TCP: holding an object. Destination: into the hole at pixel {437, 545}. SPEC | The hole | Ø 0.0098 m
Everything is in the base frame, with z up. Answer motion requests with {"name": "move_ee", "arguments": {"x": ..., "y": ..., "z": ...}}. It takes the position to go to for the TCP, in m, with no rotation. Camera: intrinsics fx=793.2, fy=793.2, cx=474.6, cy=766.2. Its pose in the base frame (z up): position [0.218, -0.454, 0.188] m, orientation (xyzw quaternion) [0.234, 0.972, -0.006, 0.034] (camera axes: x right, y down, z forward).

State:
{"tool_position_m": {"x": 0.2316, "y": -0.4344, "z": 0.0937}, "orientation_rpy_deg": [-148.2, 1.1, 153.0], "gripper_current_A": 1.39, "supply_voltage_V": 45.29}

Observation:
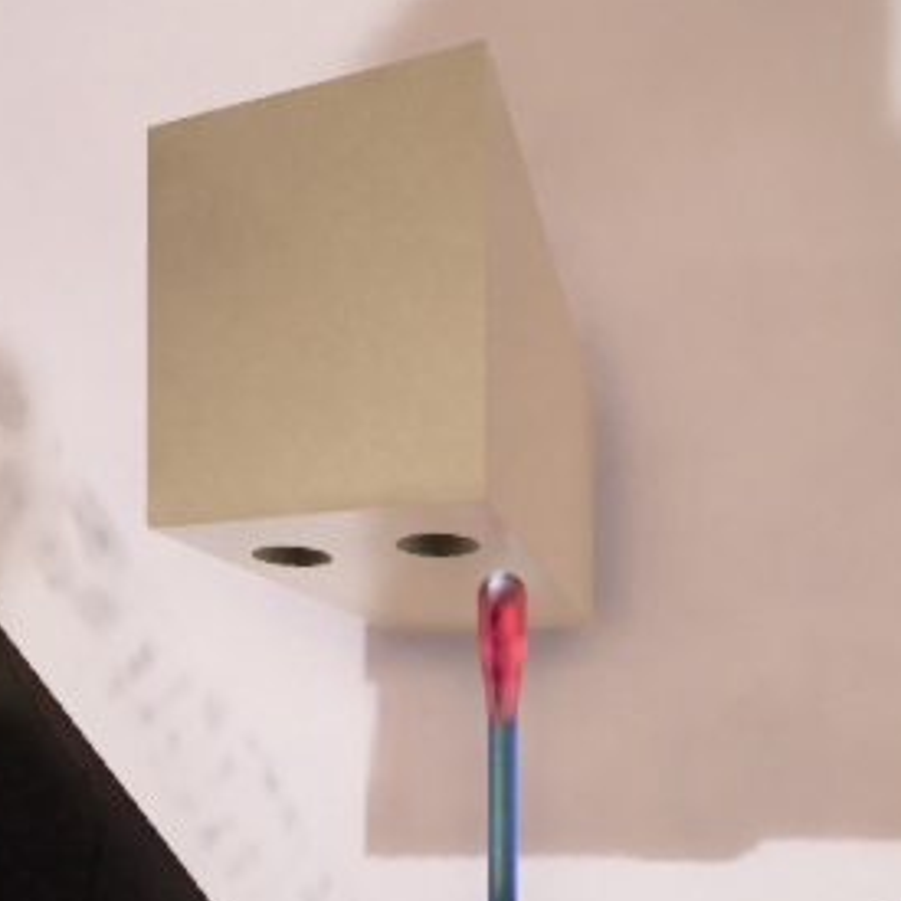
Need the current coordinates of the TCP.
{"x": 0.2316, "y": -0.4344, "z": 0.0937}
